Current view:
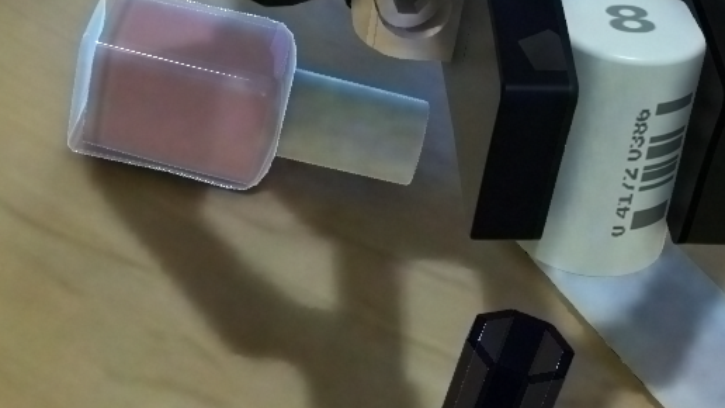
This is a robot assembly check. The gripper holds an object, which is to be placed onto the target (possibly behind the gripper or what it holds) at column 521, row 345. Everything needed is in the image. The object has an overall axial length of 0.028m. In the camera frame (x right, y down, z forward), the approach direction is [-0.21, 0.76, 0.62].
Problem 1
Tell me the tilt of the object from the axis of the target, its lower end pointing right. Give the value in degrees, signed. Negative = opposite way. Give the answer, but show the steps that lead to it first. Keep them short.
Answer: Lower end at [585, 232]
20 mm back along its center line: [616, 81]
If it were straight, that would be at [643, 86]
The difference has a component of 27.3 px left
At about 9.36 px/mm, that's 27.3 / 9.36 = 2.9 mm
Its back end leans asin(2.9 / 20) = 8° that way, so its lower end points right
So: +8
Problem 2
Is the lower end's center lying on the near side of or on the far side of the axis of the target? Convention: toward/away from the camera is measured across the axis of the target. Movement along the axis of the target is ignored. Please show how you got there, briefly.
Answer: Lower end at [585, 232], target at [521, 345]
Gap along the axis ≈ 16.1 mm
Pushed straight on, it lands at [544, 336]
Its miss has a component of 17.5 px to the far side
Scale that way ≈ 4.98 px/mm
Offset = 17.5 / 4.98 = 3.5 mm
So: far side
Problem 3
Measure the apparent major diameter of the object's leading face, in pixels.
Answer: 156 px
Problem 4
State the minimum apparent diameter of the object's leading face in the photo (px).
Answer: 87 px
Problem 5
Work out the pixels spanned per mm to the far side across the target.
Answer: 5.1
